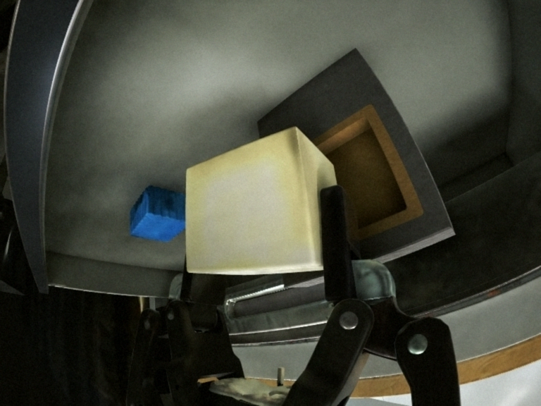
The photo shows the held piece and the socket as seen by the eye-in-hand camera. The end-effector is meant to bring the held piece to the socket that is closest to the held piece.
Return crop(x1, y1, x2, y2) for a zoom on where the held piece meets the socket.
crop(160, 10, 480, 330)
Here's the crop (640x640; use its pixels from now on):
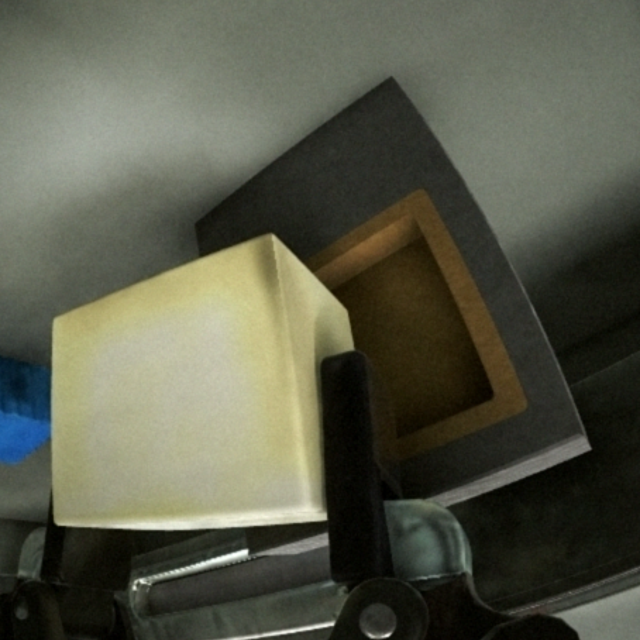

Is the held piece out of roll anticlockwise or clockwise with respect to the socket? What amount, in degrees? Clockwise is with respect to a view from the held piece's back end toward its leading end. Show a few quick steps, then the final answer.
Across its leading end, its midline runs from (246, 336) to (263, 527)
Matched to the socket, that would run from (233, 341) to (278, 524)
So it's rolled about 10° clockwise
=> clockwise, 10°

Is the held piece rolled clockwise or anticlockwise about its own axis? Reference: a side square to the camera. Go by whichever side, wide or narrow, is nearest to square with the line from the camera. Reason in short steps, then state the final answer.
Across its leading end, its midline runs from (246, 336) to (263, 527)
Square to the camera, that would run from (282, 334) to (226, 521)
So it's rolled about 24° anticlockwise
=> anticlockwise

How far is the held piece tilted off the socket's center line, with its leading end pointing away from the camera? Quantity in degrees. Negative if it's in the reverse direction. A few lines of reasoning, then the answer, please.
If it were straight, the held piece would be seen about 42° from end-on
It's seen about 29° from end-on
Its back end leans 42 - 29 = 13° nearer to the camera, so its leading end points further from the camera
=> 13

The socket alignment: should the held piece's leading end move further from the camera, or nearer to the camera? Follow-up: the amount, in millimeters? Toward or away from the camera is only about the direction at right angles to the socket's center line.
nearer, 10.2 mm

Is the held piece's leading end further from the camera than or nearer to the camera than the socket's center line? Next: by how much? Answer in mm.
further, 10.2 mm
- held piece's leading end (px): (255, 428)
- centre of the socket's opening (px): (345, 351)
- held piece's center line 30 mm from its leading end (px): (179, 405)
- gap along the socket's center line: 8.6 mm
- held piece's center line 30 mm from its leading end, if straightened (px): (154, 401)
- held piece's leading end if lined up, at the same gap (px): (325, 340)
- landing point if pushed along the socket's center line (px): (277, 434)
